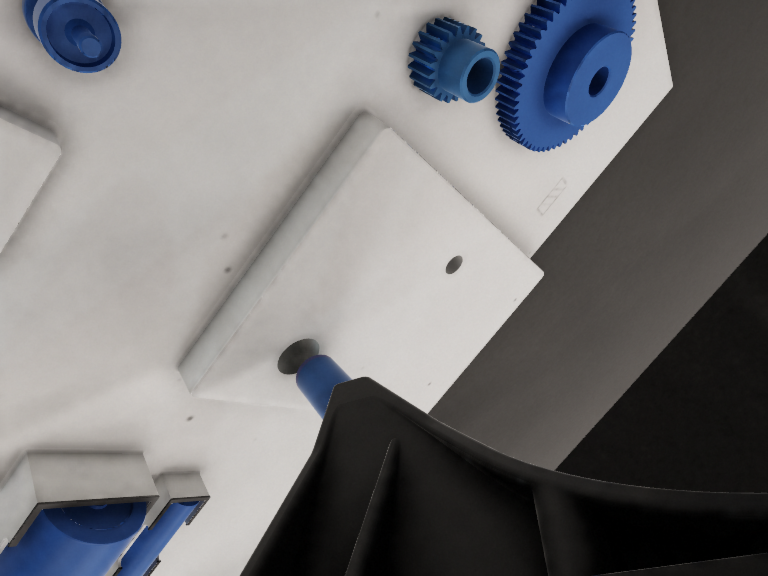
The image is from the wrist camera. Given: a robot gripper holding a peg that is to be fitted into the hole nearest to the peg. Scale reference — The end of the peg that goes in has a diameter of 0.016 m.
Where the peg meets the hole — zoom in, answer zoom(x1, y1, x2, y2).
zoom(240, 310, 340, 410)
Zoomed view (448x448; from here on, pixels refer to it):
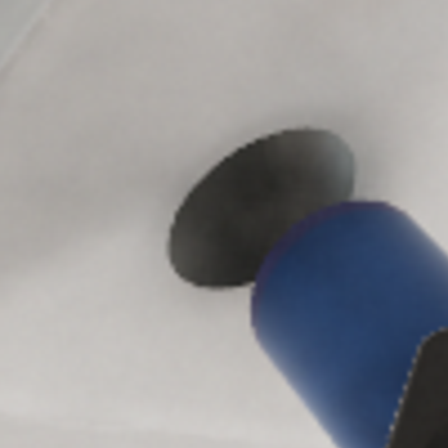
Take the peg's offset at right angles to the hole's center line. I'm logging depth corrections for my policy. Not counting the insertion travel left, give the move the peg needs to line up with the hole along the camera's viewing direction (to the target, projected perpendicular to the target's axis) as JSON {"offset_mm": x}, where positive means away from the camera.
{"offset_mm": -5.1}
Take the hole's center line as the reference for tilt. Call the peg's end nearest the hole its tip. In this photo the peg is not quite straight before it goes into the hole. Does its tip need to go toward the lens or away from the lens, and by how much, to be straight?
Toward the lens, 20°
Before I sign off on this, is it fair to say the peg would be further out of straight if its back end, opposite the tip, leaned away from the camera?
No
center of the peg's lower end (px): (340, 287)
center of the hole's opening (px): (264, 210)
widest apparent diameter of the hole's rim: 211 px
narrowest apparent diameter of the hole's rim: 122 px
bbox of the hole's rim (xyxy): [169, 129, 354, 289]
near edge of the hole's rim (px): (226, 158)
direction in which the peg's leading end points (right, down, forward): [-0.50, -0.32, 0.81]
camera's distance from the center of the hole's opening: 18.9 cm
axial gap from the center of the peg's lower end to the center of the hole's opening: 7.0 mm
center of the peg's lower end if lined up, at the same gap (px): (306, 268)
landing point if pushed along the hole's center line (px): (299, 230)
